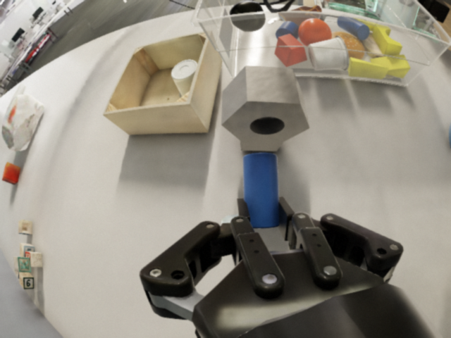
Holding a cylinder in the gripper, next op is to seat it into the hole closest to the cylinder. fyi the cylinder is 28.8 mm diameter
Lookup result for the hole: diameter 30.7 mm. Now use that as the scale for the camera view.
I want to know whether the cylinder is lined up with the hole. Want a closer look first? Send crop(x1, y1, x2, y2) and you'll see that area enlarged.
crop(190, 90, 360, 260)
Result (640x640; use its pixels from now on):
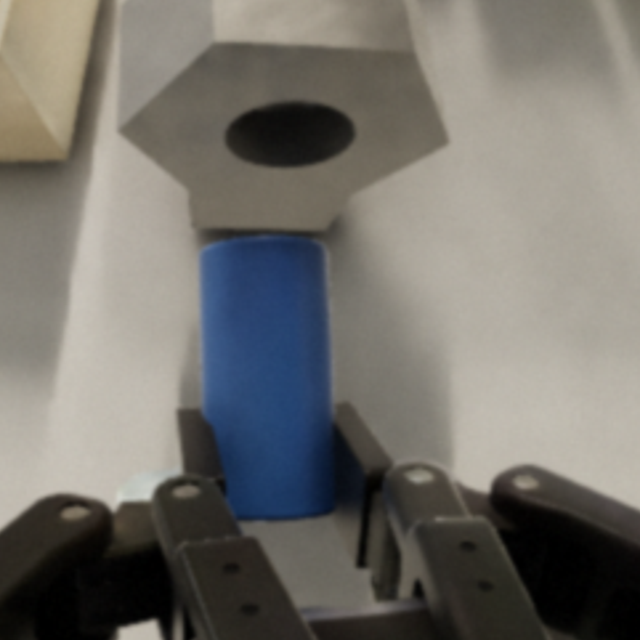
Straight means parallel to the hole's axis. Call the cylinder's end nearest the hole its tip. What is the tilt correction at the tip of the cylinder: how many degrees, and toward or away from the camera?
9° away from the camera
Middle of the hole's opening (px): (290, 137)
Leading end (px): (262, 249)
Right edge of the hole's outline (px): (355, 134)
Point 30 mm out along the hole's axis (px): (298, 257)
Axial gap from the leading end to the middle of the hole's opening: 27.2 mm
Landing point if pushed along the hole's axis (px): (257, 142)
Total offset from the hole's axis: 7.9 mm
